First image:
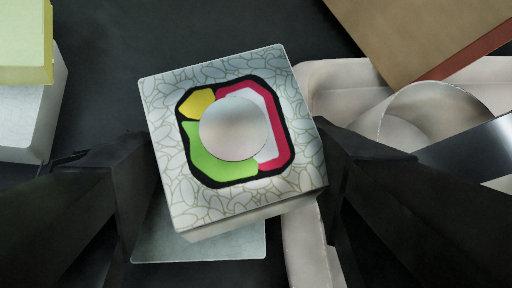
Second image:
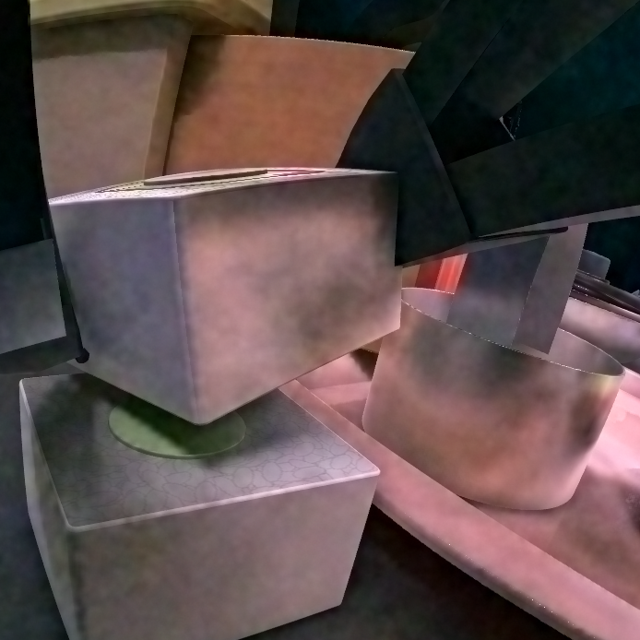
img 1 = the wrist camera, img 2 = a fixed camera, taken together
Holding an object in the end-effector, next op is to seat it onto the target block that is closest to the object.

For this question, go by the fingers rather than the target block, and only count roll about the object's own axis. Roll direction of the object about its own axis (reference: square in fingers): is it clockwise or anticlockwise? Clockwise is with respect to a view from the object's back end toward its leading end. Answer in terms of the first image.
anticlockwise
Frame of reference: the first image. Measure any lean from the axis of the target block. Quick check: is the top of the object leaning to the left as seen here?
Yes.
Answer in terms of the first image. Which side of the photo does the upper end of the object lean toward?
The left.
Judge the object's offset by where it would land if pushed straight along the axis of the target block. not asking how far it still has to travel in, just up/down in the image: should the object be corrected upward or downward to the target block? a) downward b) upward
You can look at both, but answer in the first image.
a
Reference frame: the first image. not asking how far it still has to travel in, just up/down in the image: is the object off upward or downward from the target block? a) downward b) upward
b
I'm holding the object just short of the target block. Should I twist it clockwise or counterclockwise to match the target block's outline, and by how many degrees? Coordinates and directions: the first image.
Clockwise, 15 degrees.
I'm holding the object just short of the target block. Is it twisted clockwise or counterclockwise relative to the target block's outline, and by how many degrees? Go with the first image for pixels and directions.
Counterclockwise, 15 degrees.
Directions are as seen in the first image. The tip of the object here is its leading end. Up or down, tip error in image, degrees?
Down 3°
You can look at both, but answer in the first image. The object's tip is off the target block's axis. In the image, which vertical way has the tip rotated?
Down
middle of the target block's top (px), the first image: x=202, y=194
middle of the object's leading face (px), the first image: x=234, y=159
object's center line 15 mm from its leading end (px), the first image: x=234, y=141
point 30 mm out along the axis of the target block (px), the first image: x=221, y=172
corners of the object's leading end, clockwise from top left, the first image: x=156, y=118, x=273, y=87, x=317, y=202, x=189, y=244
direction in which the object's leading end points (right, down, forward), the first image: [-0.04, 0.34, 0.94]
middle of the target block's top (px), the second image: x=182, y=415
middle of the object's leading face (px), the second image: x=218, y=341
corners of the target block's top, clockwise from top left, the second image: x=17, y=374, x=247, y=358, x=387, y=467, x=66, y=527
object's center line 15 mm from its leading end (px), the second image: x=209, y=237
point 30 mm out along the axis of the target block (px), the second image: x=218, y=172
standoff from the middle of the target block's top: 6.5 mm
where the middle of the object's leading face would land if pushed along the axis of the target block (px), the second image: x=212, y=383
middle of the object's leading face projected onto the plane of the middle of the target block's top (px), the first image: x=230, y=164
